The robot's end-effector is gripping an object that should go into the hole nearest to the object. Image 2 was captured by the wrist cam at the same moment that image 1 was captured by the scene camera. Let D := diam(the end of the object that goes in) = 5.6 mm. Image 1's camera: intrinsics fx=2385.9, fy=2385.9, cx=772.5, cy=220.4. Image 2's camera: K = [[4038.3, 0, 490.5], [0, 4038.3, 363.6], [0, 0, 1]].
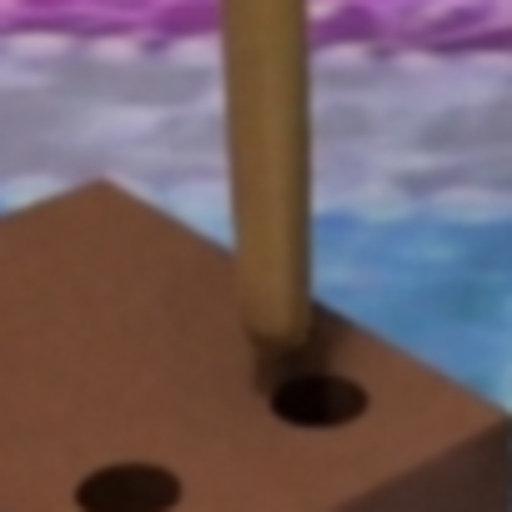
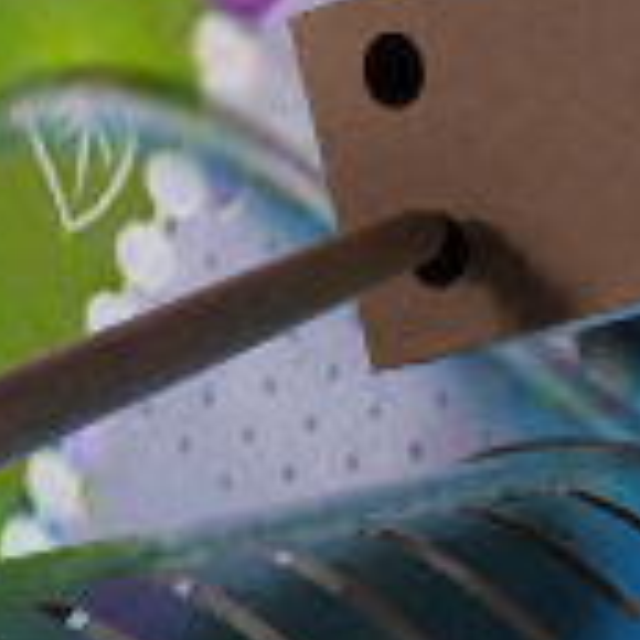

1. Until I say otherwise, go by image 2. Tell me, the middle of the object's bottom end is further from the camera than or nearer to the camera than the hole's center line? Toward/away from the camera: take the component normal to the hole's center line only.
Nearer
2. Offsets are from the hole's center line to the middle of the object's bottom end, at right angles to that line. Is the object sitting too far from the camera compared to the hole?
No
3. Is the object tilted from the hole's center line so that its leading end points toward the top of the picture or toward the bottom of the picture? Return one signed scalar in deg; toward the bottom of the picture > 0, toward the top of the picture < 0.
-6.6
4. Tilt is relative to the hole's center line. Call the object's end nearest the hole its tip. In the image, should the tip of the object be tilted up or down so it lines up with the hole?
down
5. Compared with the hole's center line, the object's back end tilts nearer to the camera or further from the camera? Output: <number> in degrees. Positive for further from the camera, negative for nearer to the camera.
-11.4
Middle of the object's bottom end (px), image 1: x=276, y=349
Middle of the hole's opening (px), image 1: x=319, y=401
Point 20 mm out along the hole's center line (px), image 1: x=317, y=145
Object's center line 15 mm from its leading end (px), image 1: x=269, y=138
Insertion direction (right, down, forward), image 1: [-0.08, 0.87, 0.48]
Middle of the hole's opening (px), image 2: x=436, y=250
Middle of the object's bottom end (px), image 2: x=428, y=230
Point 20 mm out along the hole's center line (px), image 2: x=289, y=276
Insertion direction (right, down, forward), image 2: [0.60, -0.13, 0.79]
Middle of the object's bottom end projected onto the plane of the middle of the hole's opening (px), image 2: x=454, y=225
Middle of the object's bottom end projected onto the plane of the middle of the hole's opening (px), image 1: x=277, y=394
